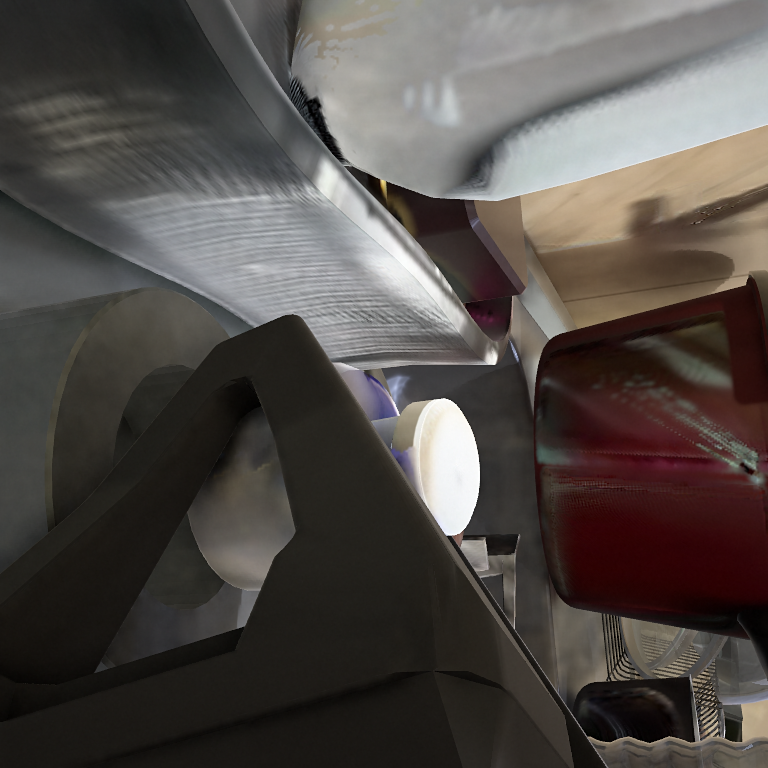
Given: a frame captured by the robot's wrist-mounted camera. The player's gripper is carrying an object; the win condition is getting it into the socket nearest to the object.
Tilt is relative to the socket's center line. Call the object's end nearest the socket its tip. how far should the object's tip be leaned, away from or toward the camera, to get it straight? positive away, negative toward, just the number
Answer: -10°
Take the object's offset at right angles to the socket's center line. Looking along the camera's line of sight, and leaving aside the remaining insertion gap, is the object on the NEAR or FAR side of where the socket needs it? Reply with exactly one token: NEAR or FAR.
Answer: FAR
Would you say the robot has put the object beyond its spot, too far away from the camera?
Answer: Yes
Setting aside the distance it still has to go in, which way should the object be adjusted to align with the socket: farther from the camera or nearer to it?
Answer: Nearer
